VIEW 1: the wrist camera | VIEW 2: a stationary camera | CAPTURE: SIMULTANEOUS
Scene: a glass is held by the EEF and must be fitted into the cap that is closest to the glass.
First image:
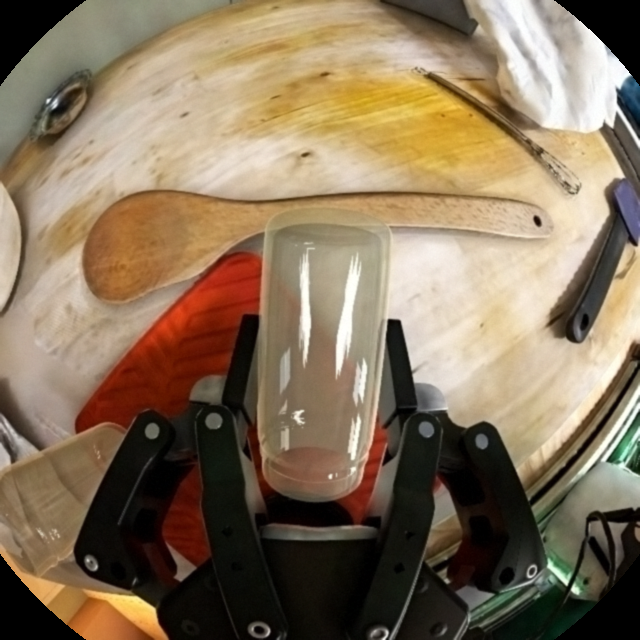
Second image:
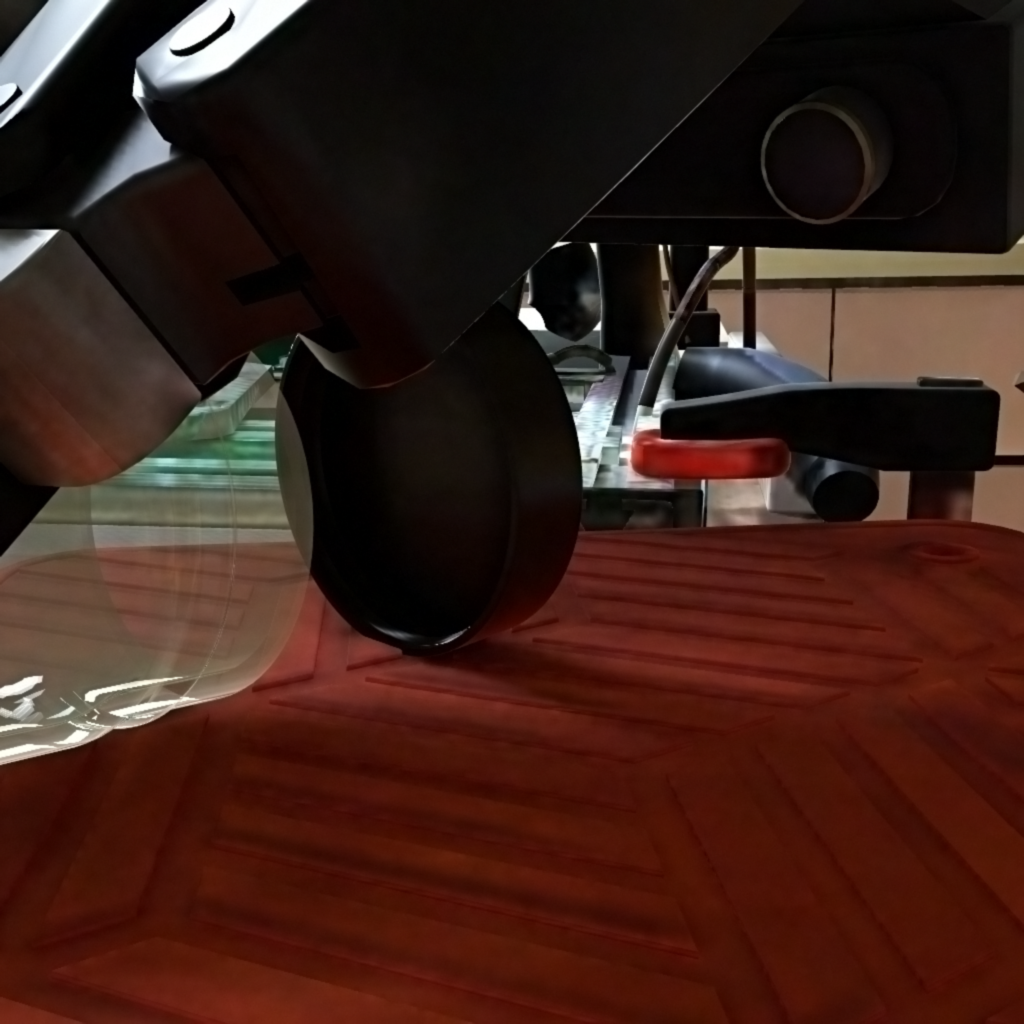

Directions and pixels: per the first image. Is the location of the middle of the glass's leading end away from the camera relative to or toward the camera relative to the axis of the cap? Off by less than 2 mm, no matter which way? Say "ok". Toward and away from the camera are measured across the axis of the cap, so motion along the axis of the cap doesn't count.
ok

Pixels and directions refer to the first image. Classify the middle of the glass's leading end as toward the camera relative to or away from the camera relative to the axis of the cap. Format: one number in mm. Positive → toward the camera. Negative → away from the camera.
+0.5

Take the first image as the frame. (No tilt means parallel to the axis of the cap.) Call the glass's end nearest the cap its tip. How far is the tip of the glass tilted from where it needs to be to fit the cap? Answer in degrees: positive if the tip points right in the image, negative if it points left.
+5°

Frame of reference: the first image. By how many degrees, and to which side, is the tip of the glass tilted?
5° to the right

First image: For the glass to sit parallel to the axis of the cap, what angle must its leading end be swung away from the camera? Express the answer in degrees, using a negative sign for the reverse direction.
-8

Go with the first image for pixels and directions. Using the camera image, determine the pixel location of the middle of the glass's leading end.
(312, 469)

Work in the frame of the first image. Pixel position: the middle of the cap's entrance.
(303, 517)

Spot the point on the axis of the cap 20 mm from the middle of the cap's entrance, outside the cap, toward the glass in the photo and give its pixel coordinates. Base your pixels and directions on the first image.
(309, 486)

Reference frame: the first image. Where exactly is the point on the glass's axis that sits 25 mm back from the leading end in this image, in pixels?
(316, 421)

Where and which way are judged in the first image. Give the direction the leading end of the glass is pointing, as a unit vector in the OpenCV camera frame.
[-0.07, 0.99, 0.10]

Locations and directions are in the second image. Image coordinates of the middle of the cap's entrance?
(383, 474)

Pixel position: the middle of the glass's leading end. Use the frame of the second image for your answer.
(185, 511)

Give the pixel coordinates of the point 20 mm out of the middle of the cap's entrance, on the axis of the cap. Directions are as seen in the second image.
(258, 500)

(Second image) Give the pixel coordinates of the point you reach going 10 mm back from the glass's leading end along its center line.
(110, 516)

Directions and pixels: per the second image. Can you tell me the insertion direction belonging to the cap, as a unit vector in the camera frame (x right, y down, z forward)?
[0.70, -0.18, 0.69]

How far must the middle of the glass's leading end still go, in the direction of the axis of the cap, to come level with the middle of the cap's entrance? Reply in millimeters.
30.1 mm

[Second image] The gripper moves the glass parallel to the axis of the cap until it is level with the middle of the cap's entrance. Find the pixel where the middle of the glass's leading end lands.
(383, 471)

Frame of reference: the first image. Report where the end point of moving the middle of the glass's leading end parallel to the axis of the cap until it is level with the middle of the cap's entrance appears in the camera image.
(303, 518)
